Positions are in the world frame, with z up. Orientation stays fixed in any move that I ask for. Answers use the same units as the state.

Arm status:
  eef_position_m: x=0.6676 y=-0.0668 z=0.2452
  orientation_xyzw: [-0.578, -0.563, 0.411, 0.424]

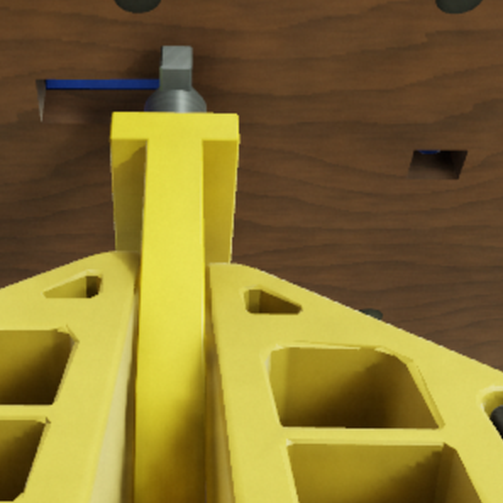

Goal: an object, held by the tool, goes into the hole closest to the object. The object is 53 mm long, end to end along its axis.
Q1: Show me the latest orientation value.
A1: [-0.578, -0.563, 0.411, 0.424]
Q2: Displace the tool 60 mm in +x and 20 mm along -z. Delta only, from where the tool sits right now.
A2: x=0.0600 y=0.0000 z=-0.0200
